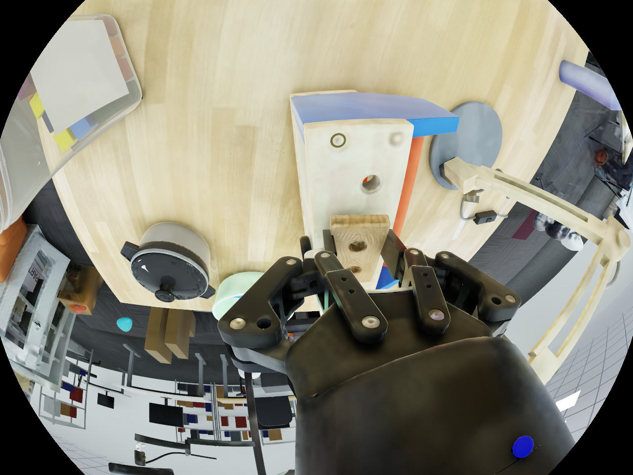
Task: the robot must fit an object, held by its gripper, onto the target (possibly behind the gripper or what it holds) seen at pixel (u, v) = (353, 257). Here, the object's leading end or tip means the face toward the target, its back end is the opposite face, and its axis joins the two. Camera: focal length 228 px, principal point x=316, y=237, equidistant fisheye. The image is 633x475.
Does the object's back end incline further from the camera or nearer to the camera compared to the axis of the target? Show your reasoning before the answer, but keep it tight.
If it were straight, the object would be seen about 53° from end-on
It's seen about 57° from end-on
Its back end leans 57 - 53 = 4° further from the camera, so its leading end points nearer to the camera
Answer: Further
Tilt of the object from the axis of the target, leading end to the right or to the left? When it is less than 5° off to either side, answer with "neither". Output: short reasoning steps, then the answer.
Leading end at x=354, y=250
10 mm back along its center line: x=355, y=260
If it were straight, that would be at x=357, y=259
The difference has a component of 2.5 px to the left
At about 1.24 px/mm, that's 2.5 / 1.24 = 2.0 mm
Its back end leans asin(2.0 / 10) = 12° that way, so its leading end points to the right
Answer: Right
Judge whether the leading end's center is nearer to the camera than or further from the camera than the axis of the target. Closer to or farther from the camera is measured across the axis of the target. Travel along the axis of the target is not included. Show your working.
Leading end at x=354, y=250, target at x=353, y=257
Gap along the axis ≈ 10.0 mm
Pushed straight on, it lands at x=351, y=241
Its miss has a component of 15.8 px nearer to the camera
Scale that way ≈ 0.67 px/mm
Offset = 15.8 / 0.67 = 23.6 mm
Answer: Nearer
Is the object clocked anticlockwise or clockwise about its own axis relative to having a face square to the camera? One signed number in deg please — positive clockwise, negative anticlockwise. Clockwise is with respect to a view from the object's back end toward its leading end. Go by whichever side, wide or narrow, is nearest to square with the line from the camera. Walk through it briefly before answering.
Across its leading end, its midline runs from x=330, y=251 to x=378, y=249
Square to the camera, that would run from x=330, y=253 to x=378, y=247
So it's rolled about 9° clockwise
Answer: 9
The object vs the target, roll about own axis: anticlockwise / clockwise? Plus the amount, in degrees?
0°
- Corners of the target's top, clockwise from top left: x=304, y=129, x=415, y=124, x=369, y=307, x=320, y=318
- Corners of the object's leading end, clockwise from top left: x=330, y=214, x=388, y=213, x=370, y=274, x=329, y=275
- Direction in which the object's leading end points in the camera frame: [-0.01, -0.80, 0.60]
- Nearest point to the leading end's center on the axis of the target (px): x=356, y=266
